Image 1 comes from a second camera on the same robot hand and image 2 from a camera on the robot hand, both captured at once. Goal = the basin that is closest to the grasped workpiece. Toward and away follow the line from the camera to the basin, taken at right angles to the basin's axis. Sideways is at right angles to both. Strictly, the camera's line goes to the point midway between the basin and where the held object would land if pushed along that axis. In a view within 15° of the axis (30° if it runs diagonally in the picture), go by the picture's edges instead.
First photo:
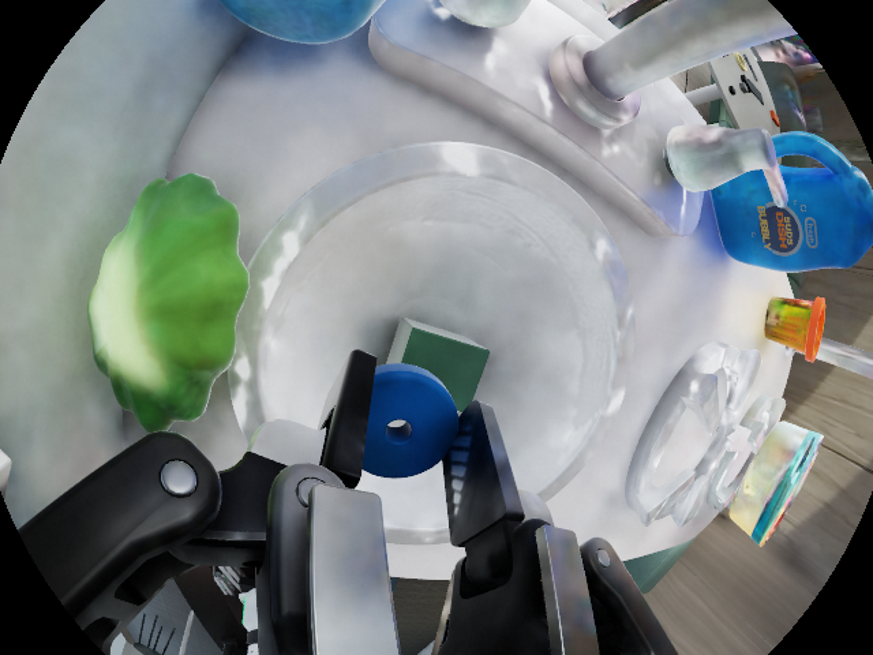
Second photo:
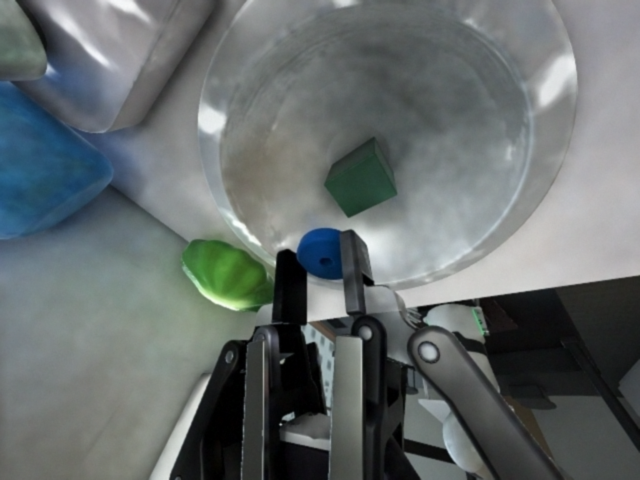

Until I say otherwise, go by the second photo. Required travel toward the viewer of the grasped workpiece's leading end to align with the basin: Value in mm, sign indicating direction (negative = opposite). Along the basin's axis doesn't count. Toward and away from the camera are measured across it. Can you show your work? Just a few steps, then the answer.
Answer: The second photo: leading end at (329, 249), basin at (353, 208)
The first photo: leading end at (395, 416), basin at (467, 386)
Let g be the gap along the axis, d the offset away from the second photo's camera, and s the offset to the right in the second photo
s ≈ -10.7 mm
In the second photo it looks 24.5 mm out along the axis: 0.57 g + 0.82 d + 0.07 s = 24.5
In the first photo it looks -22.9 mm across the axis (right is positive): -0.99 d - 0.11 s = -22.9
Solving: g = 9.3 mm, d = 24.3 mm
Answer: 24.3
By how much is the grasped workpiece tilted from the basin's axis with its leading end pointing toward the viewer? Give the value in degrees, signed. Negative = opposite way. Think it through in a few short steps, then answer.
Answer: If it were straight, the grasped workpiece would be seen about 47° from end-on
It's seen about 48° from end-on
Its rear end leans 48 - 47 = 1° away from the viewer, so its leading end points toward the viewer
Answer: 1
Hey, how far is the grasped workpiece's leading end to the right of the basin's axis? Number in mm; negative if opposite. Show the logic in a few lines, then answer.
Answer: Leading end at (329, 249), basin at (353, 208)
Gap along the axis ≈ 9.5 mm
Pushed straight in, it lands at (331, 238)
Its miss has a component of 18.5 px to the left
Scale that way ≈ 1.74 px/mm
Offset = 18.5 / 1.74 = 10.6 mm
Answer: -10.6
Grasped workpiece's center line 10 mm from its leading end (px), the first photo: (398, 432)
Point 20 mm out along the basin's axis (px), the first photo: (488, 412)
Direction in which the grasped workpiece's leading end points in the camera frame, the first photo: [-0.21, -0.20, 0.96]
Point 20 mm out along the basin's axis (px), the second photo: (352, 232)
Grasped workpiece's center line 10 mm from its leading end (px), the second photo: (326, 262)
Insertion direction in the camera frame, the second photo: [0.16, -0.69, 0.71]
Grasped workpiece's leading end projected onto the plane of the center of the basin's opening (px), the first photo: (392, 402)
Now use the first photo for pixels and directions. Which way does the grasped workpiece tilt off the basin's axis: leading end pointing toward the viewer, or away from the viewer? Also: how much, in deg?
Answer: 1° away
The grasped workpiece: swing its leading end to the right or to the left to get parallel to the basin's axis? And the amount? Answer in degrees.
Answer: 1° left
